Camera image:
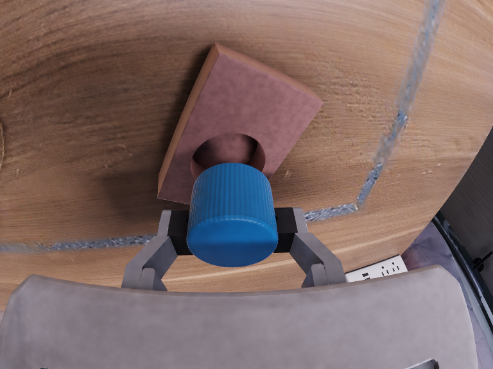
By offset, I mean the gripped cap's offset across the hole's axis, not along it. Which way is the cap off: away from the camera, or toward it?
toward
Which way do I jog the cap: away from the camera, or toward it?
away
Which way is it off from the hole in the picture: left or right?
Left
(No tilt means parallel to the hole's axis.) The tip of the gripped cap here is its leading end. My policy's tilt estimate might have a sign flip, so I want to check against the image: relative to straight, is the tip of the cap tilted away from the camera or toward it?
The tip is tilted away from the camera.
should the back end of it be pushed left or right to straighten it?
right
